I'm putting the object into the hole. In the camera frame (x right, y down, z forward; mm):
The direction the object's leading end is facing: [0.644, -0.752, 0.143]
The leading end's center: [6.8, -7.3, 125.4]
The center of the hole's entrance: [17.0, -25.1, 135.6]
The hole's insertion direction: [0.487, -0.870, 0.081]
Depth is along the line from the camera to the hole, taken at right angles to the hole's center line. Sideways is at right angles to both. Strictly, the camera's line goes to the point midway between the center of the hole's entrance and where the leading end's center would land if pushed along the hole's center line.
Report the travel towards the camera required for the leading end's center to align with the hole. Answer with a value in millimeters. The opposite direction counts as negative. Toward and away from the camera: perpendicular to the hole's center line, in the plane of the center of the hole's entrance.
-8.5
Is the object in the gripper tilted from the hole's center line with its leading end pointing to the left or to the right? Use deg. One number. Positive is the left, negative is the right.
-11.1
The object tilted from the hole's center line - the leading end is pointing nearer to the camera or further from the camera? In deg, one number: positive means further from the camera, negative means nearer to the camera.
4.0
